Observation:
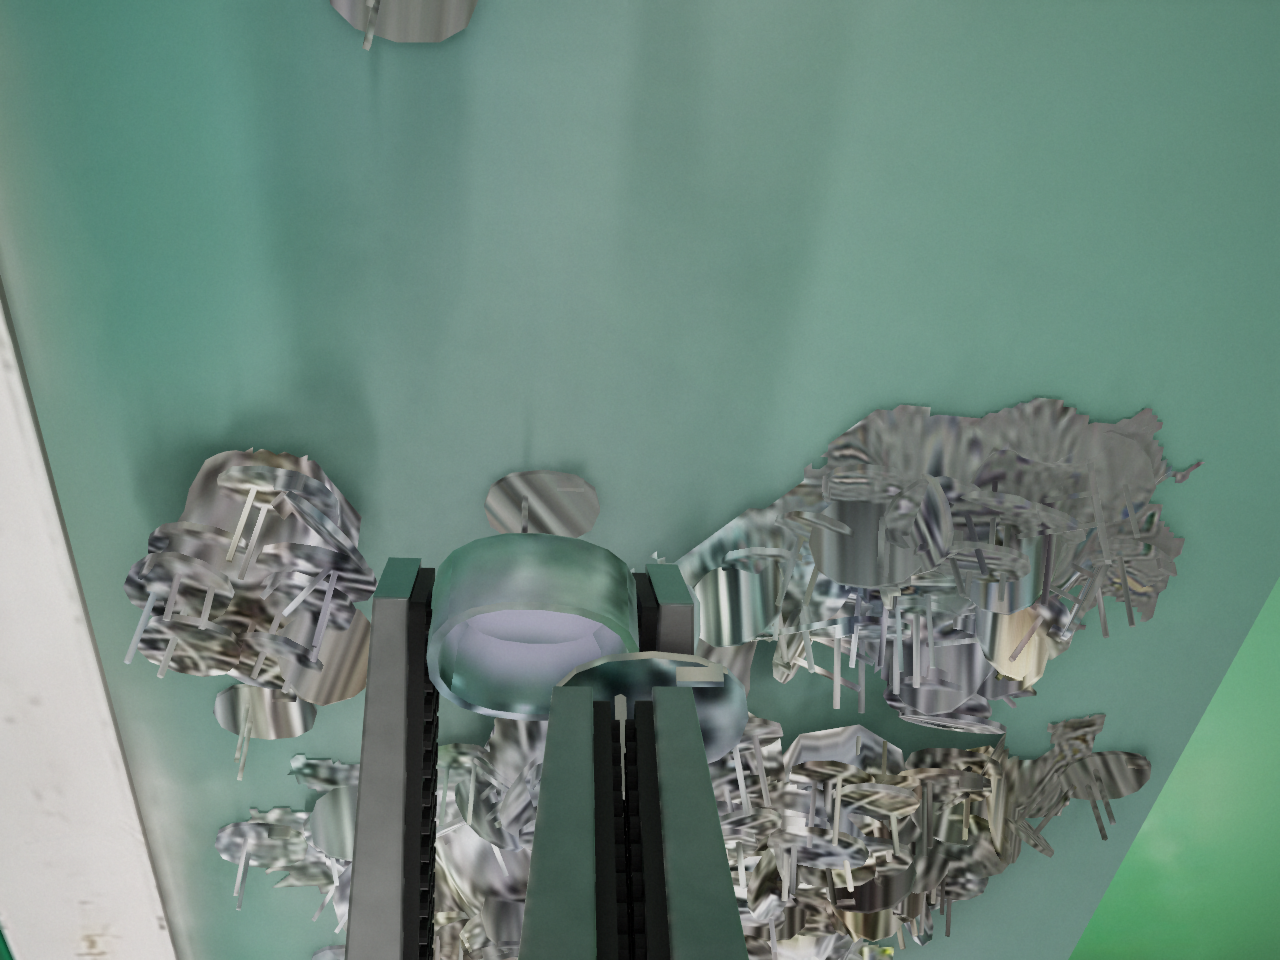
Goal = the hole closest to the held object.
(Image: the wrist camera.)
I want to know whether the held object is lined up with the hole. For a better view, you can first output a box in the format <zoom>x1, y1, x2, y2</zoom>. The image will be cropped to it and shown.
<zoom>320, 320, 940, 940</zoom>
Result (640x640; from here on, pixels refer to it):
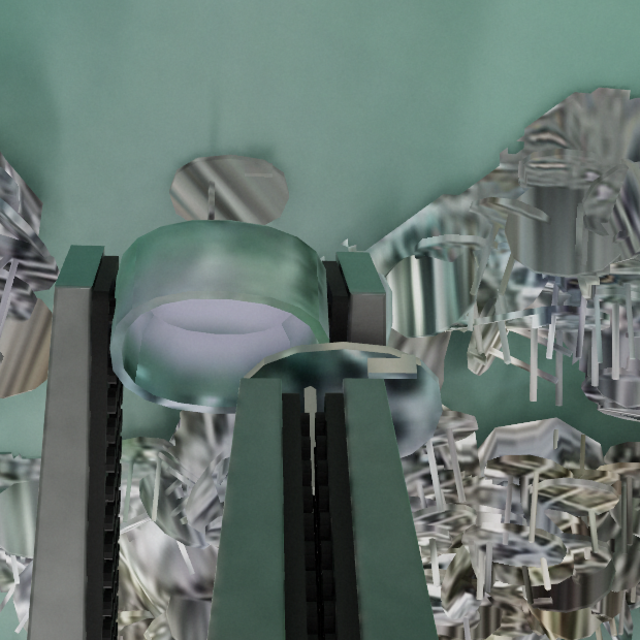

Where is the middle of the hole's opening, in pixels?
(219, 355)

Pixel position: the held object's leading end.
(339, 403)

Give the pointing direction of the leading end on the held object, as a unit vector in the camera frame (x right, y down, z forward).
[-0.03, -0.61, 0.79]

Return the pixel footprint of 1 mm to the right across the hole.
8.1

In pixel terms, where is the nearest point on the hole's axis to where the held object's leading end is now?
(218, 419)

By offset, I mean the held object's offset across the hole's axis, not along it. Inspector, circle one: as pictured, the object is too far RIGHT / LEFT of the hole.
Right

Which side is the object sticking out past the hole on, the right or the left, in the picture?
right

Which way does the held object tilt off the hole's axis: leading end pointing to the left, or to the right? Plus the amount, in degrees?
1° right

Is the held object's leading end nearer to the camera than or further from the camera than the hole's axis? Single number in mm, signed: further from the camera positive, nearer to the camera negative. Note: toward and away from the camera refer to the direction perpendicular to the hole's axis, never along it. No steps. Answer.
-2.5

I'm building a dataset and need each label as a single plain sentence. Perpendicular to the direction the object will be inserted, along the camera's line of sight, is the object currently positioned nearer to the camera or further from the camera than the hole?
It is positioned nearer to the camera.
